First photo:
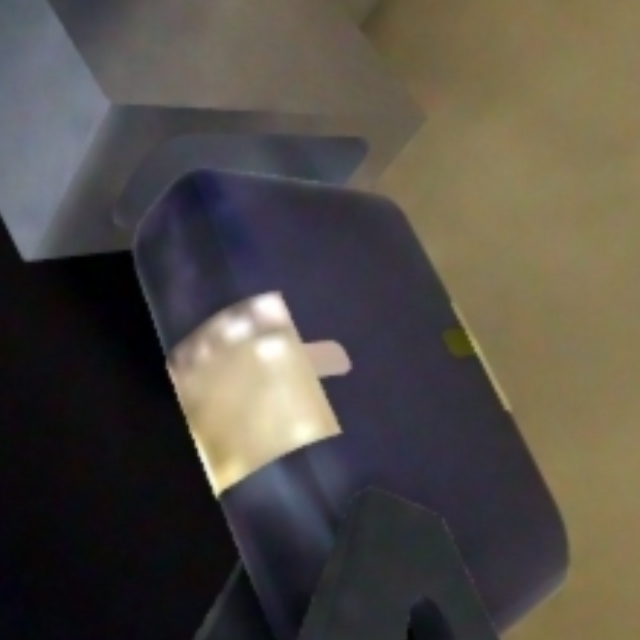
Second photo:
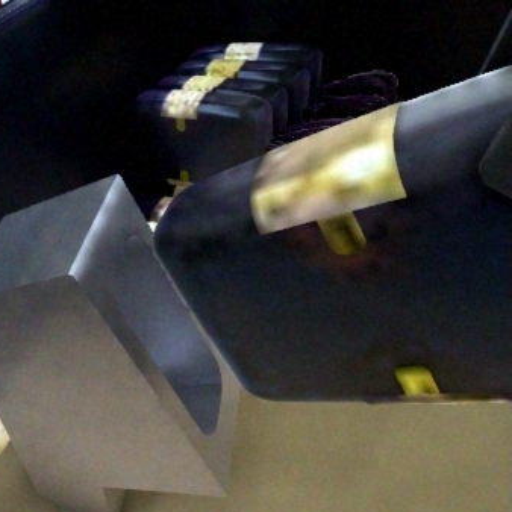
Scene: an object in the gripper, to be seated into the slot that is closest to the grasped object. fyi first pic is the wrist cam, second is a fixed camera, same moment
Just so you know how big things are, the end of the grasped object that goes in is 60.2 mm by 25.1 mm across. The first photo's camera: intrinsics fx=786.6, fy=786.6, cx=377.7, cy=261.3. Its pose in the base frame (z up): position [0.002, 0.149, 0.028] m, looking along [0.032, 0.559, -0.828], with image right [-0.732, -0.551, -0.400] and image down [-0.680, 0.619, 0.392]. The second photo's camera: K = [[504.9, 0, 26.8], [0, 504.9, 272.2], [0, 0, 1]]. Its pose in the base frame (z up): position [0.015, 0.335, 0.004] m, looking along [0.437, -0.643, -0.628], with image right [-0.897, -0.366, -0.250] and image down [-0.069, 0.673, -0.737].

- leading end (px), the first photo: [267, 198]
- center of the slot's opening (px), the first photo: [254, 180]
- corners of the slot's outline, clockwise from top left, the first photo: [156, 132], [382, 137], [321, 212], [98, 232]
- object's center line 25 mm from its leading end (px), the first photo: [317, 308]
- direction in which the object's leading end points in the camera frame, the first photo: [-0.41, -0.84, 0.35]
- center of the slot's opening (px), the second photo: [175, 339]
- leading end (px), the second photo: [203, 302]
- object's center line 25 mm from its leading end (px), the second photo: [303, 284]
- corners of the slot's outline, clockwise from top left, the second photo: [134, 222], [225, 373], [213, 448], [106, 291]
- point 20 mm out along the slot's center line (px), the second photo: [251, 329]
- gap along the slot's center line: 10 mm
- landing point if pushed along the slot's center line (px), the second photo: [169, 308]
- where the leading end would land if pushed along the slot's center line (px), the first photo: [244, 162]

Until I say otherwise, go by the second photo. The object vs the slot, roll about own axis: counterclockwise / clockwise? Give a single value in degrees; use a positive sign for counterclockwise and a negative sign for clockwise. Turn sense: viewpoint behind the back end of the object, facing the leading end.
-5

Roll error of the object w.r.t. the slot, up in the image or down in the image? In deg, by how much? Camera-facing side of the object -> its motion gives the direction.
up, 5°

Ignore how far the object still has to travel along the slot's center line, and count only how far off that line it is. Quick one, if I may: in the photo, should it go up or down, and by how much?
Down, 8 mm

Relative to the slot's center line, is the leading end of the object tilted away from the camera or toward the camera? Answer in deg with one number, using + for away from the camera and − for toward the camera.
+8

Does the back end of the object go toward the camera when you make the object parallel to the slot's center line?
no
